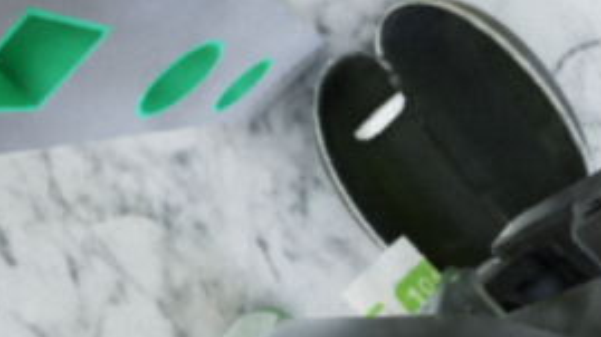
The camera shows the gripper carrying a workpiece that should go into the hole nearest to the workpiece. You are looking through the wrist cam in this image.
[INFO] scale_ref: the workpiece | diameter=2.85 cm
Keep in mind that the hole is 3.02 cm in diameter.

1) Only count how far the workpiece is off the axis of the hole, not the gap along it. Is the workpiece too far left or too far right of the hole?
right
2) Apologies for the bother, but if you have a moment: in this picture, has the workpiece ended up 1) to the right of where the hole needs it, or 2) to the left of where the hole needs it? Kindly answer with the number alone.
1
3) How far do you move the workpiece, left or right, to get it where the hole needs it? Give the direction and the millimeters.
3.0 mm left
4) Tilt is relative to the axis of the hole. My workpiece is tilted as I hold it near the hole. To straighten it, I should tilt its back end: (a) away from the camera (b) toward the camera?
a
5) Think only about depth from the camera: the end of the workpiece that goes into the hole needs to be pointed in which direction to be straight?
Toward the camera
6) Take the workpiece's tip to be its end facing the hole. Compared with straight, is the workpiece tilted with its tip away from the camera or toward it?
It's tilted with its tip away from the camera.
